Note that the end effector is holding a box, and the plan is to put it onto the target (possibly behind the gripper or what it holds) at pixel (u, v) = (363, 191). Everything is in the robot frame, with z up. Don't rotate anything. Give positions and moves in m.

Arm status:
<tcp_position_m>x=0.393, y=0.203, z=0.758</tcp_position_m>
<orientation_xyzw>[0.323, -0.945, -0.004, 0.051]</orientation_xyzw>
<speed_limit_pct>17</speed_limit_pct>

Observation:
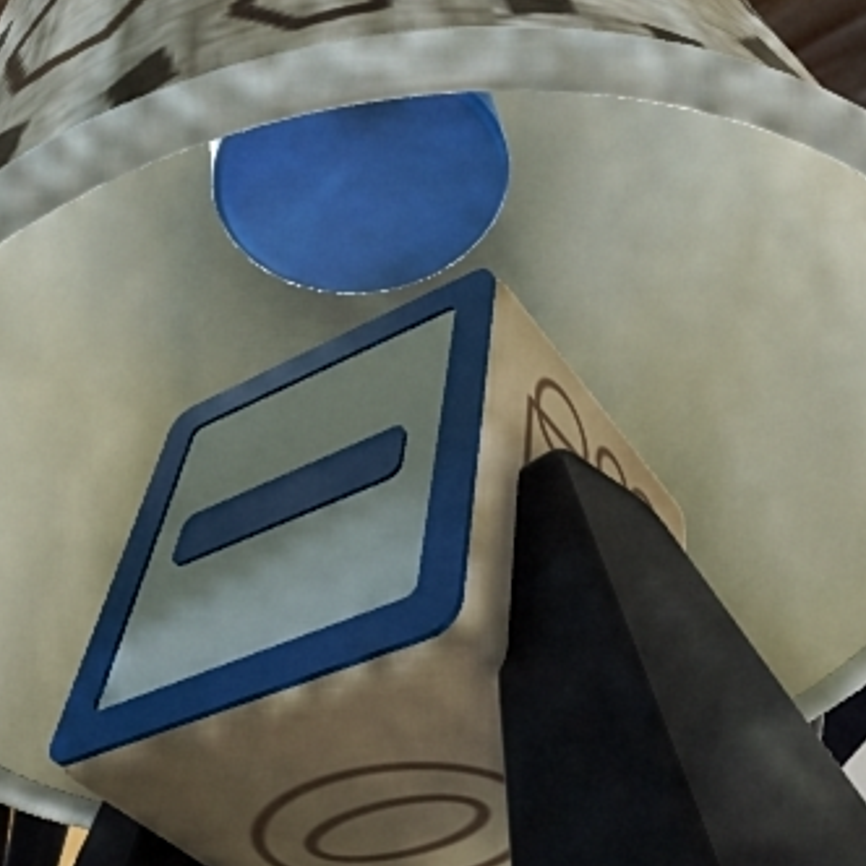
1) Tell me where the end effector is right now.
x=0.393, y=0.203, z=0.758

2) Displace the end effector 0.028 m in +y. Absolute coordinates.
x=0.393, y=0.231, z=0.758

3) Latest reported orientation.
[0.323, -0.945, -0.004, 0.051]

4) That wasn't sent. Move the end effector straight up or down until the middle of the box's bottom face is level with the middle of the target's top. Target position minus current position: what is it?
x=0.000, y=0.000, z=-0.035
